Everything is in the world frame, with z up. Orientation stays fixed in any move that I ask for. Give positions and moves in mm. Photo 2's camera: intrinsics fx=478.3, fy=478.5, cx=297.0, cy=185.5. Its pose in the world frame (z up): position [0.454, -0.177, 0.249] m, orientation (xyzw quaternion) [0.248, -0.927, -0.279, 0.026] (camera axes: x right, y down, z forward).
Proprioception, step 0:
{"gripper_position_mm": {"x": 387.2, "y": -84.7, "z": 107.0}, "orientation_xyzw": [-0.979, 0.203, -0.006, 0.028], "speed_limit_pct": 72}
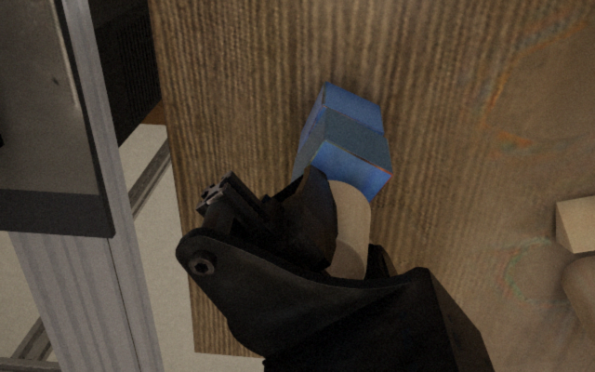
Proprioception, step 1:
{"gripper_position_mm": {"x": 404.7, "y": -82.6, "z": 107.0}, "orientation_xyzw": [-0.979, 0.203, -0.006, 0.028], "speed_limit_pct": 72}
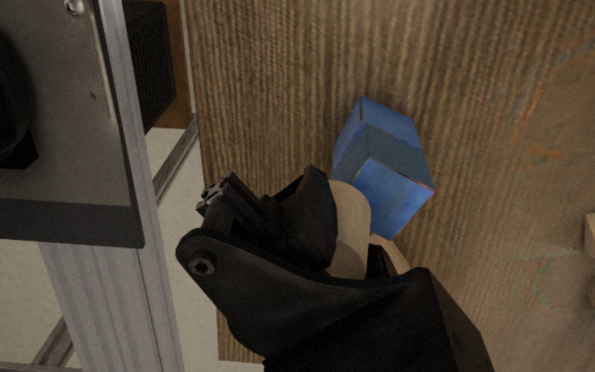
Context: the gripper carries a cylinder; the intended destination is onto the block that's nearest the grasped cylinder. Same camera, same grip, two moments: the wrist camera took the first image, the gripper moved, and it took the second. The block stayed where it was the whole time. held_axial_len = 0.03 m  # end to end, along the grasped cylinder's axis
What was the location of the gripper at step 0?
{"x": 387.2, "y": -84.7, "z": 107.0}

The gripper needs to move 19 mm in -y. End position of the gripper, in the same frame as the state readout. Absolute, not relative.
{"x": 404.7, "y": -101.6, "z": 107.0}

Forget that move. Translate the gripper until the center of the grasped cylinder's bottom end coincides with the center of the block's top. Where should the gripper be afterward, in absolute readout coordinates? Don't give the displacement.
{"x": 389.3, "y": -93.3, "z": 102.2}
